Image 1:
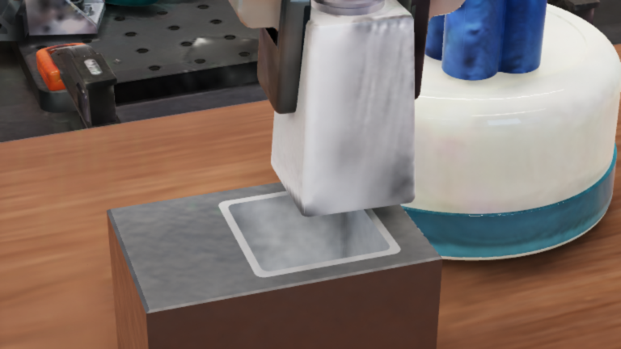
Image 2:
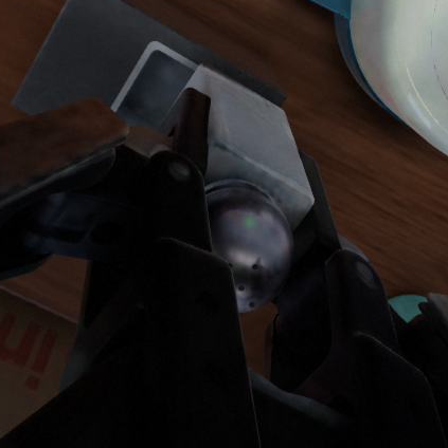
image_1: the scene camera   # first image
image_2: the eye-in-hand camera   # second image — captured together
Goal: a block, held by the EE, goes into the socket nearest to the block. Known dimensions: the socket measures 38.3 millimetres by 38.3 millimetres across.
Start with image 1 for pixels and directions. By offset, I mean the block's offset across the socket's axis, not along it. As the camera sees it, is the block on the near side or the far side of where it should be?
the far side
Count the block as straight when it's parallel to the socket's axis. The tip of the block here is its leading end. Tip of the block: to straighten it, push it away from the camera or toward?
Away
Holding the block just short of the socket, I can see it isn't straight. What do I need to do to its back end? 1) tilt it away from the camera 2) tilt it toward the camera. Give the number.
2
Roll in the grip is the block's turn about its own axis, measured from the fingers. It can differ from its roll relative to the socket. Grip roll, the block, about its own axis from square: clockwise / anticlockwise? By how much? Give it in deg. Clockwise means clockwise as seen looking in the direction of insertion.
Clockwise, 1°
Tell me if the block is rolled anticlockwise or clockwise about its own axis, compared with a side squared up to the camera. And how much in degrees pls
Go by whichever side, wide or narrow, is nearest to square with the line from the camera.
Anticlockwise, 19°
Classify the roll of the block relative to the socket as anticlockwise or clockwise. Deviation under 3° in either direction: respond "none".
none
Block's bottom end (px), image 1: (341, 184)
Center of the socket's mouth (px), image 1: (307, 226)
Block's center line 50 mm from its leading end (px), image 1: (346, 26)
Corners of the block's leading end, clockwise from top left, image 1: (269, 165), (376, 152), (416, 204), (302, 220)
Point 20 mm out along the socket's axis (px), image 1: (307, 166)
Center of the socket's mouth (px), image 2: (173, 117)
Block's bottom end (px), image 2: (217, 125)
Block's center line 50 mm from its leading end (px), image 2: (228, 203)
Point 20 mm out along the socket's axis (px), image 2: (170, 140)
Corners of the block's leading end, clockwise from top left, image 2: (202, 59), (286, 110), (231, 187), (149, 139)
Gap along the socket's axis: 7.4 mm
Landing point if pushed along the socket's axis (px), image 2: (216, 117)
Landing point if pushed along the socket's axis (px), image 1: (340, 205)
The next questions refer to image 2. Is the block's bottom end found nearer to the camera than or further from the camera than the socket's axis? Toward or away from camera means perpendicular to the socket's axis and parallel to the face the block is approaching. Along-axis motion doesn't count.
Nearer
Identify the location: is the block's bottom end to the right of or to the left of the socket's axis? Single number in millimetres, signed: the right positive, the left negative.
15.7
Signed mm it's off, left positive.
-15.7 mm
